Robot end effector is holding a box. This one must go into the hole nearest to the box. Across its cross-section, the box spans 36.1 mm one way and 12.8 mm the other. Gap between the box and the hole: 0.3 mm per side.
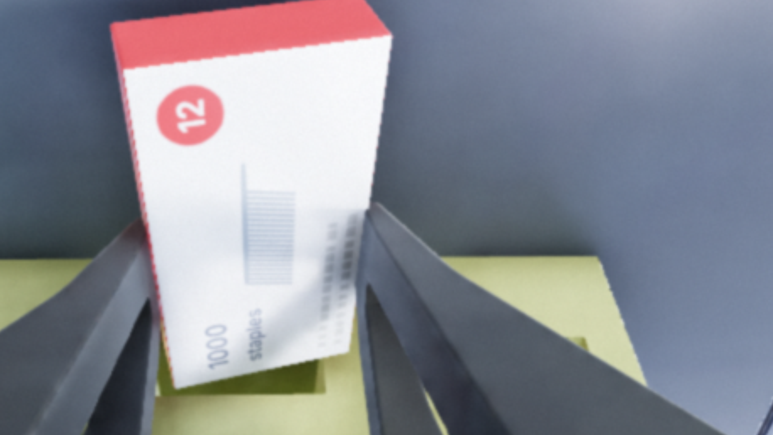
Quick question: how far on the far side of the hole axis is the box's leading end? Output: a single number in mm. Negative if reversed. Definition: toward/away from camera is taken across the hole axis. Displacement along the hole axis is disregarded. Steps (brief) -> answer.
Leading end at [255, 347], hole at [235, 366]
Gap along the axis ≈ 3.6 mm
Pushed straight in, it lands at [255, 357]
Its miss has a component of 9.2 px away from the camera
Scale that way ≈ 4.03 px/mm
Offset = 9.2 / 4.03 = 2.3 mm
Answer: 2.3
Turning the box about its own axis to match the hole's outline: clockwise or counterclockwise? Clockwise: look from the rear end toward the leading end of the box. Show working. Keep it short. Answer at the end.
Across its leading end, its midline runs from [168, 365] to [339, 330]
Matched to the hole, that would run from [167, 348] to [343, 346]
So it's rolled about 14° counterclockwise
Answer: Clockwise
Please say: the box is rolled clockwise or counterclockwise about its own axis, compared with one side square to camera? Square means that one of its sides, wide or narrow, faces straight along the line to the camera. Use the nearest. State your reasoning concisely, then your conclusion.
Across its leading end, its midline runs from [168, 365] to [339, 330]
Square to the camera, that would run from [167, 348] to [343, 345]
So it's rolled about 14° counterclockwise
Answer: Counterclockwise
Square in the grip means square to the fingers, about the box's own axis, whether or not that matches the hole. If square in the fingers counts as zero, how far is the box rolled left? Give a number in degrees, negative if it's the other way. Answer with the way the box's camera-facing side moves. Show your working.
Across its leading end, its midline runs from [168, 365] to [339, 330]
Square in the fingers, that would run from [167, 348] to [343, 346]
So it's rolled about 14° right
Answer: -14
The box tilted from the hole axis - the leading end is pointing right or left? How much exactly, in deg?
1° right
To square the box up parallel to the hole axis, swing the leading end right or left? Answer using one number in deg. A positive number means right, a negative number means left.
-1
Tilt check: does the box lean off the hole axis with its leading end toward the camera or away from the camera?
Toward
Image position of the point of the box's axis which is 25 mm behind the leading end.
[254, 258]
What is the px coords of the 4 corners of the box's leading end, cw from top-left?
[163, 341], [329, 308], [349, 353], [174, 390]
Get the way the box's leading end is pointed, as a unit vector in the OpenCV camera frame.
[-0.01, 0.66, 0.75]
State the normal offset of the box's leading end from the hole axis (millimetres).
4.9
